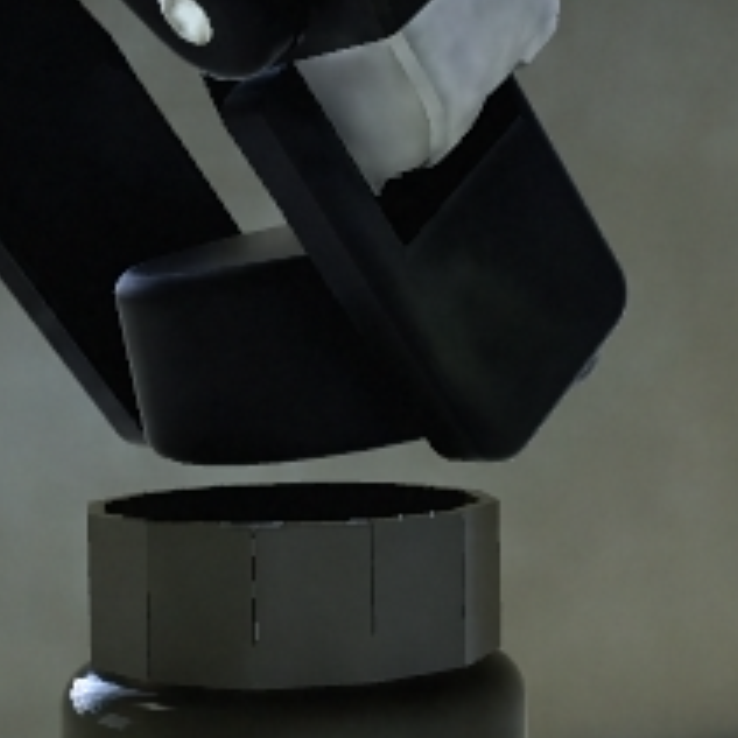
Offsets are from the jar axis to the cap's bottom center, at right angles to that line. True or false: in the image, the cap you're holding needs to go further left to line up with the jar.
True
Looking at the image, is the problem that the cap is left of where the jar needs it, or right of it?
It's right of it.
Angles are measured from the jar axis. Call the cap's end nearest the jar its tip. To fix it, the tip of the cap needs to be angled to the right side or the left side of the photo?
It needs to be angled to the left side.
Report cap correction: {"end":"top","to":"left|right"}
{"end":"top","to":"right"}
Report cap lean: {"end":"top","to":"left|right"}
{"end":"top","to":"left"}
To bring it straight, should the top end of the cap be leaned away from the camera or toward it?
Lean it 7 degrees away from the camera.
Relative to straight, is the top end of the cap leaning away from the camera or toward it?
It leans 7 degrees toward the camera.
